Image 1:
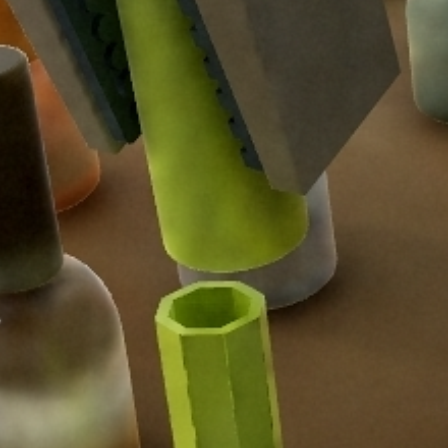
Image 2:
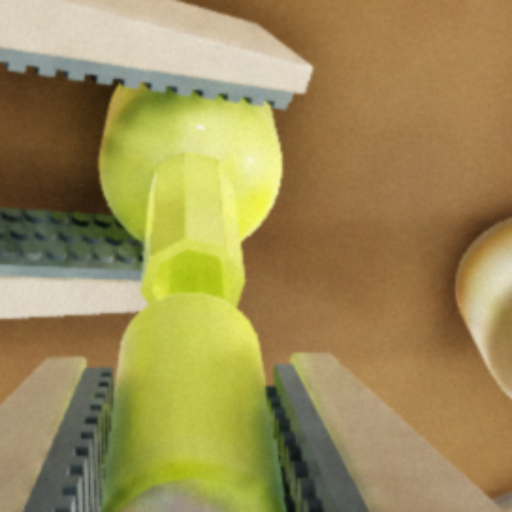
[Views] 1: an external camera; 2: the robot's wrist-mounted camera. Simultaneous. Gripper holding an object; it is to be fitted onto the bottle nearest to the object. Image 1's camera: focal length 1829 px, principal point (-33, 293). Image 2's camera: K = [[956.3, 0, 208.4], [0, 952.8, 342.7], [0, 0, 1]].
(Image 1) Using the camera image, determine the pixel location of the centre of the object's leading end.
(236, 237)

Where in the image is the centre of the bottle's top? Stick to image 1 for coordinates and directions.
(209, 307)

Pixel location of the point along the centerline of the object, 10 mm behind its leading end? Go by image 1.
(224, 161)

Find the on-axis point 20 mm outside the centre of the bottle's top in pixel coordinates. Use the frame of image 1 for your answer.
(186, 151)

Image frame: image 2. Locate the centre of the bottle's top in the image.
(192, 286)

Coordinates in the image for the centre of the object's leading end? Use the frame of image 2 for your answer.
(189, 352)

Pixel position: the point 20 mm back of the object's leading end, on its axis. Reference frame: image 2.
(191, 444)

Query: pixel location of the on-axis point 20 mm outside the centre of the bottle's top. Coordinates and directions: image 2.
(195, 369)

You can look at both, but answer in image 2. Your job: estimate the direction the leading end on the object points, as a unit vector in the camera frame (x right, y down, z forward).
[-0.03, -0.46, 0.89]

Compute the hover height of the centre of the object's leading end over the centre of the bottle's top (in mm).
6.4

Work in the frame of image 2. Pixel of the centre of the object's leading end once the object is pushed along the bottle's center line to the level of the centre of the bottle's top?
(189, 327)

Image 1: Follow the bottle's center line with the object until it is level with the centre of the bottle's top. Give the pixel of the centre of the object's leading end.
(243, 285)

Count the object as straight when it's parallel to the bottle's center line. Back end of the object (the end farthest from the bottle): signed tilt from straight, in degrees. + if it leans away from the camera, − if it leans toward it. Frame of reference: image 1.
-1.6°

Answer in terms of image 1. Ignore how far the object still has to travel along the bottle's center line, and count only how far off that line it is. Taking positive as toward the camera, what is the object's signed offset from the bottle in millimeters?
-4.0 mm

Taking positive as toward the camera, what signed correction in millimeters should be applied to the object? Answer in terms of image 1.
+4.0 mm

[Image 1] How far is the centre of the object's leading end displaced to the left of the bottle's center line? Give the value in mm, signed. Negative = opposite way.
-4.2

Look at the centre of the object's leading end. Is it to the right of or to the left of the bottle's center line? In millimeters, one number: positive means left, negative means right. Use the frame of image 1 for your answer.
-4.2

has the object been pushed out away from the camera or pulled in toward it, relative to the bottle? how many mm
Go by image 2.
pushed out away from the camera, 5.8 mm

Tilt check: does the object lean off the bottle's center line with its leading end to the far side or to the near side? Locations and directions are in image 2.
Far side
